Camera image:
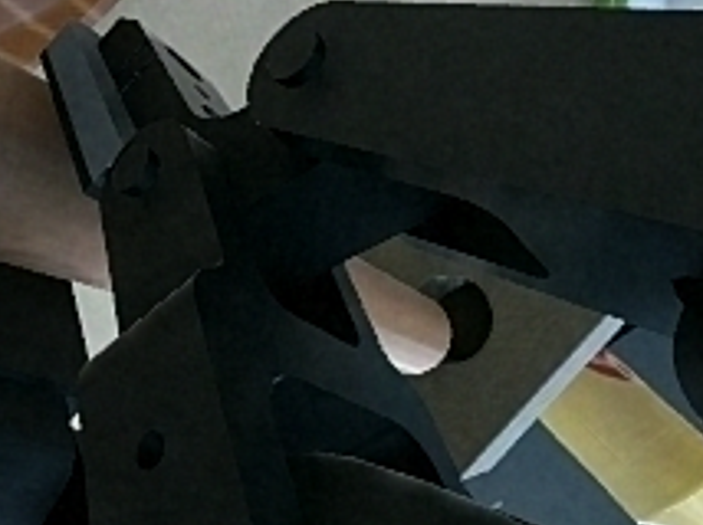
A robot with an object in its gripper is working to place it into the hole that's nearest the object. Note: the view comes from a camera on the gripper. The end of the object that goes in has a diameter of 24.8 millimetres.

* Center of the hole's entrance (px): (448, 318)
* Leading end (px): (414, 335)
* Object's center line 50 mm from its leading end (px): (341, 305)
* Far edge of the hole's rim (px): (407, 311)
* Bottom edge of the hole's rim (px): (440, 362)
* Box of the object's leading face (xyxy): [378, 296, 451, 374]
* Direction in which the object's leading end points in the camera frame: [0.51, 0.23, 0.83]
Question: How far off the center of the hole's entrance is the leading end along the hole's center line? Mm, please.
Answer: Unclear at this size: roughly 12 to 37 mm. A closer look would help.
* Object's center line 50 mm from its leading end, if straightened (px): (340, 323)
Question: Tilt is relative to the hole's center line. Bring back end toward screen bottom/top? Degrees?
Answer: Toward screen bottom, 5°
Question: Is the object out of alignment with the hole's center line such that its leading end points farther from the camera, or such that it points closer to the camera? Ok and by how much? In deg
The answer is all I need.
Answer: Closer, 1°
